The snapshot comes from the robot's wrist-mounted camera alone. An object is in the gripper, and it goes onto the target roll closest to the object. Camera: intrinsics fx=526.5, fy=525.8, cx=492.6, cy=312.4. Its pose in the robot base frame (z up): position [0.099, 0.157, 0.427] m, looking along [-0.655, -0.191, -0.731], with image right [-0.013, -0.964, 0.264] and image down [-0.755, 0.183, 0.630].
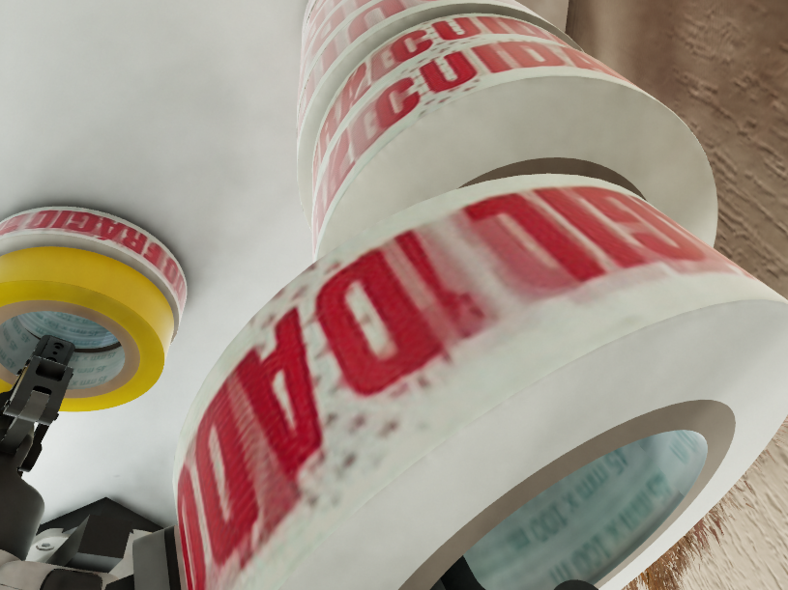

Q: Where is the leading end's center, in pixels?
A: [474, 414]
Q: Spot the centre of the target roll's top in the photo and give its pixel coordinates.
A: [529, 291]
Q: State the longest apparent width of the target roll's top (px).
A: 428 px
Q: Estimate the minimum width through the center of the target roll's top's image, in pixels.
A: 323 px
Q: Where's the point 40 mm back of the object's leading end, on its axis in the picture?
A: [559, 544]
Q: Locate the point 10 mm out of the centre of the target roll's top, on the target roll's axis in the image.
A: [539, 310]
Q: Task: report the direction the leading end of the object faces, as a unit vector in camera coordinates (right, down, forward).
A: [-0.49, -0.60, 0.63]
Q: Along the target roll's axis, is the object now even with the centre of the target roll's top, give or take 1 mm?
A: No
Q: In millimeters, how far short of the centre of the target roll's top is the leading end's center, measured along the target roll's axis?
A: 44 mm
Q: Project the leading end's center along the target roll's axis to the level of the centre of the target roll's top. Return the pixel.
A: [443, 311]
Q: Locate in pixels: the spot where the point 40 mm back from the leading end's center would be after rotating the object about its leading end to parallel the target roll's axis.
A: [519, 557]
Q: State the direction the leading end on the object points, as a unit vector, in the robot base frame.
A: [0.05, 0.24, -0.97]
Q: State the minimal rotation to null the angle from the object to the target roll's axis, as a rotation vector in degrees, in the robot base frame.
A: [-14, 3, 0]
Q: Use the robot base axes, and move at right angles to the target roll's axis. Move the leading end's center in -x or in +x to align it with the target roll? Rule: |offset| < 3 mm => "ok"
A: ok
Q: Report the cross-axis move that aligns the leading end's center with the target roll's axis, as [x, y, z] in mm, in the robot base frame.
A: [1.7, -30.1, 0.0]
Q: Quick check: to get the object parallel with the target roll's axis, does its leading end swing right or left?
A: Right
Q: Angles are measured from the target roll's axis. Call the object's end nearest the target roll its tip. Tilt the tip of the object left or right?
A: Right
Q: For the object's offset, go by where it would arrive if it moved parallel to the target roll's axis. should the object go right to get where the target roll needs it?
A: yes
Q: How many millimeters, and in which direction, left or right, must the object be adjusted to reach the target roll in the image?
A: 29 mm, right
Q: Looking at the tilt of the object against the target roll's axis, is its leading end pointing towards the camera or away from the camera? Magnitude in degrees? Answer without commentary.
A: Towards, 7 degrees
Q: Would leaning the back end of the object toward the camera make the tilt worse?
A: No
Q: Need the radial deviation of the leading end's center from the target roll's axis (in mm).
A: 30 mm
